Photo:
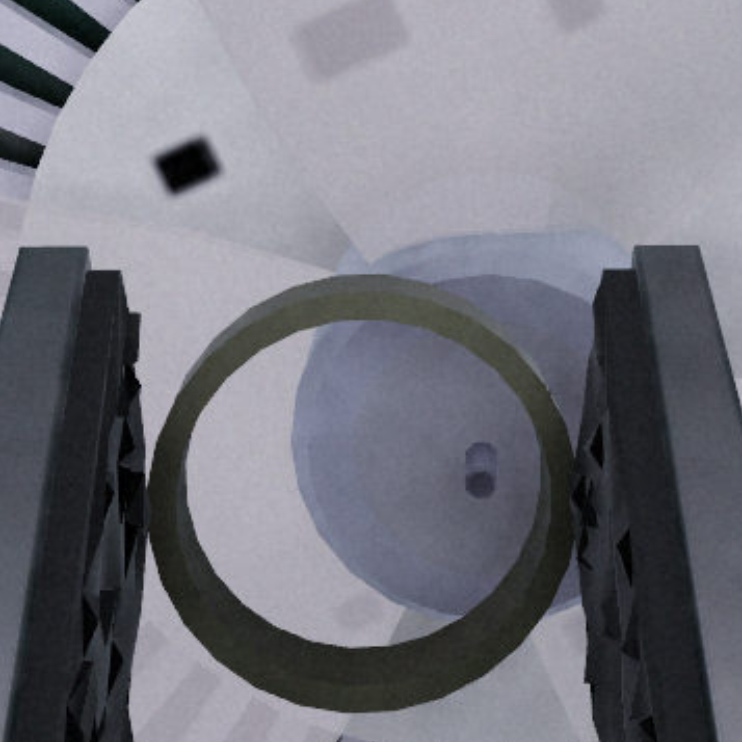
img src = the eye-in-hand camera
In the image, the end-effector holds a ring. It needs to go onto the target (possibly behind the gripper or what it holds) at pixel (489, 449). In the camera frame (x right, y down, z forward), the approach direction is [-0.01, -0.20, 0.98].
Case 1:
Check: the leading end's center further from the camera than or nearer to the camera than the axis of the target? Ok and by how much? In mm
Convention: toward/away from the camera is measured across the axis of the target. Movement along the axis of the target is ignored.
Nearer, 1.3 mm
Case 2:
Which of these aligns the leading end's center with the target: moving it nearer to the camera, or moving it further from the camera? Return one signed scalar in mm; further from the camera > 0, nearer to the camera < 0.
1.3
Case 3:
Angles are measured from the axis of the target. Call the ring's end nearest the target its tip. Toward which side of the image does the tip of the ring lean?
Left
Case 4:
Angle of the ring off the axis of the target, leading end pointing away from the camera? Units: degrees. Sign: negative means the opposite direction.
6.5
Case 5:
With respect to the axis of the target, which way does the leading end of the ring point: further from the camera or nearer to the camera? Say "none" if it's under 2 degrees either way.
Further
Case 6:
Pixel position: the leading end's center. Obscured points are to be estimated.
(364, 475)
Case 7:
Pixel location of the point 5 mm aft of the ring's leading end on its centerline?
(364, 494)
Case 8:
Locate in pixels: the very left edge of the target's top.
(297, 433)
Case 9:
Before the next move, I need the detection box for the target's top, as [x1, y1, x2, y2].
[301, 263, 679, 628]
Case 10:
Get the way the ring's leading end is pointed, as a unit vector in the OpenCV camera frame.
[-0.08, -0.09, 0.99]
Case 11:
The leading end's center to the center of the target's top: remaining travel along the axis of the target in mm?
10.9 mm
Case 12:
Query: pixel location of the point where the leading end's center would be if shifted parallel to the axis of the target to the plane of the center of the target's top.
(374, 423)
